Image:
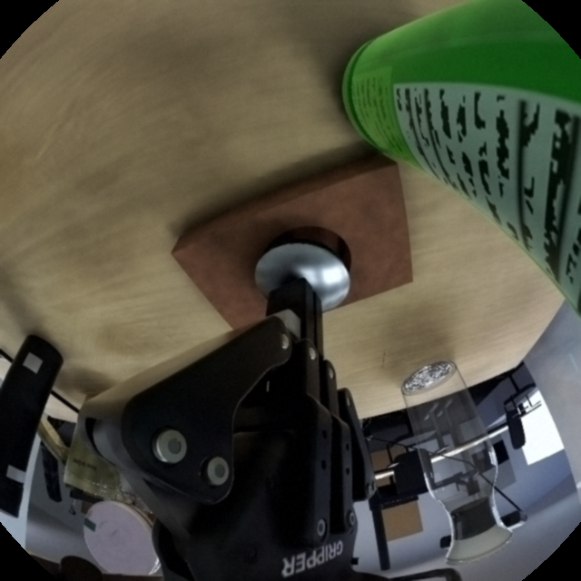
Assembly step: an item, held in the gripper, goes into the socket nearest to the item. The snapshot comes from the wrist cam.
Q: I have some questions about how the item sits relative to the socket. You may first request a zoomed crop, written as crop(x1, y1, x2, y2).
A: crop(190, 180, 370, 360)
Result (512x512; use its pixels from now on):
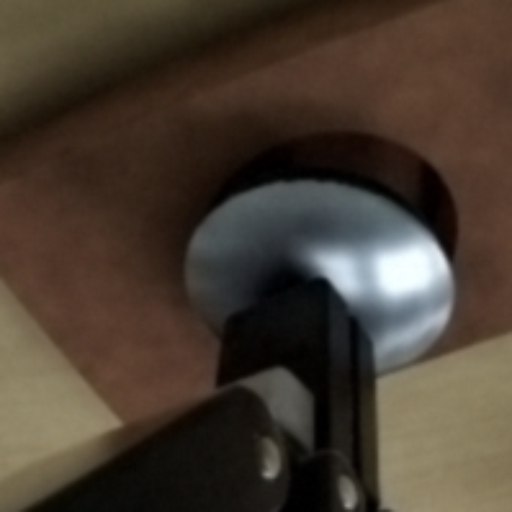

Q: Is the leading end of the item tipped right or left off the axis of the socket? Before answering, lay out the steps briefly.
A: Leading end at (322, 264)
10 mm back along its center line: (316, 300)
If it were straight, that would be at (328, 297)
The difference has a component of 12.7 px left
At about 5.44 px/mm, that's 12.7 / 5.44 = 2.3 mm
Its back end leans asin(2.3 / 10) = 13° that way, so its leading end points right
Answer: Right

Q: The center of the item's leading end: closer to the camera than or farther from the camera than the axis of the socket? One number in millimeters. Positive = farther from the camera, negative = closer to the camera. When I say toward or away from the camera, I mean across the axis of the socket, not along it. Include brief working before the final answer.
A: Leading end at (322, 264), socket at (332, 247)
Gap along the axis ≈ 6.0 mm
Pushed straight in, it lands at (319, 245)
Its miss has a component of 3.8 px closer to the camera
Scale that way ≈ 3.98 px/mm
Offset = 3.8 / 3.98 = 1.0 mm
Answer: -1.0

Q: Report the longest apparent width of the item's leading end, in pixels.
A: 236 px

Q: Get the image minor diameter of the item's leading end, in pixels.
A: 176 px

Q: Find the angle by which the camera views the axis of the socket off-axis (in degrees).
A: 37°

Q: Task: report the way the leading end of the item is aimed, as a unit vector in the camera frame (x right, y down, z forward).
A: [0.15, -0.71, 0.69]
